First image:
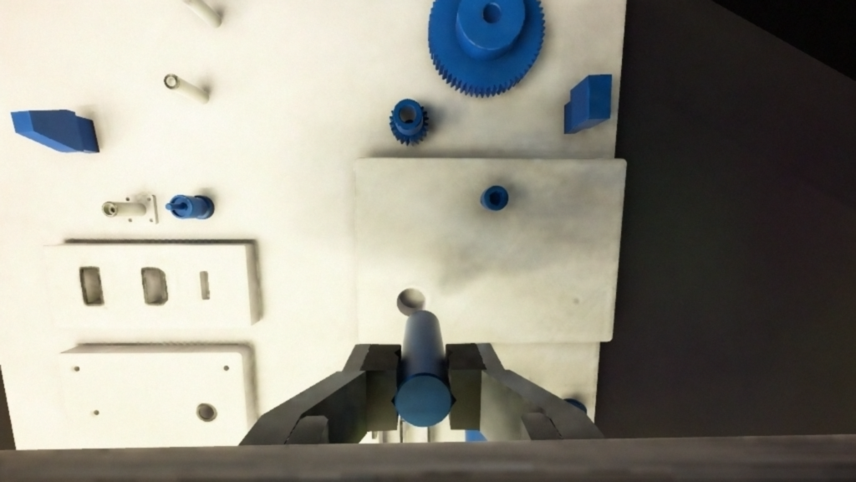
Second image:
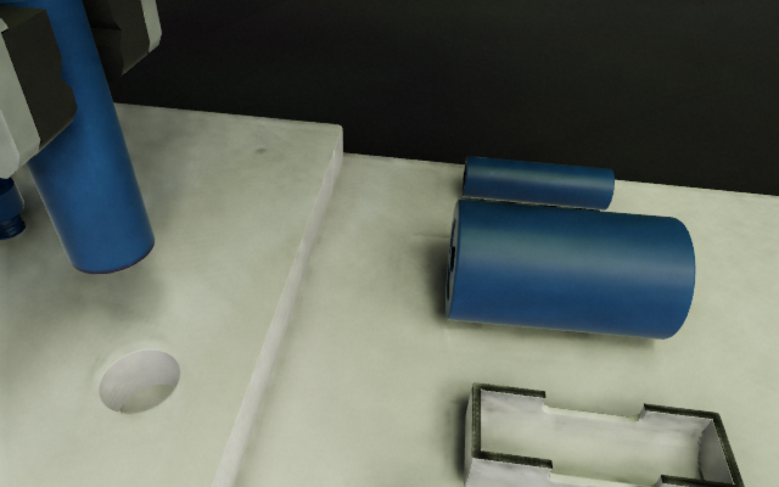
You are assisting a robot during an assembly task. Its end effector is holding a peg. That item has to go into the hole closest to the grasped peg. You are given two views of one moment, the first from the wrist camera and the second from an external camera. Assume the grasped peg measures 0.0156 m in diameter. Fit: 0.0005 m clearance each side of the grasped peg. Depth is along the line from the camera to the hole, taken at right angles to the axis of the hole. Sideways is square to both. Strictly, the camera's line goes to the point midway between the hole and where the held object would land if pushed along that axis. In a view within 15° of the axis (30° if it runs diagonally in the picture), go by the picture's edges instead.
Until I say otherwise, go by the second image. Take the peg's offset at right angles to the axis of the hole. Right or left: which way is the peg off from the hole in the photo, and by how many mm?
Right, 4.0 mm
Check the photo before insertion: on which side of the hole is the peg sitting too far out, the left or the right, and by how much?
The right, 4.0 mm
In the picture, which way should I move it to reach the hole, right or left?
left
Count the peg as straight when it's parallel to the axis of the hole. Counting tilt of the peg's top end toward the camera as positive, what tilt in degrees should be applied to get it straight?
2°
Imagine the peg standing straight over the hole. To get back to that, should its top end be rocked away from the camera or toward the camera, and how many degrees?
Toward the camera, 2 degrees.
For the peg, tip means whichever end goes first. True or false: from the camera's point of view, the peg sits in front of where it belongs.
False
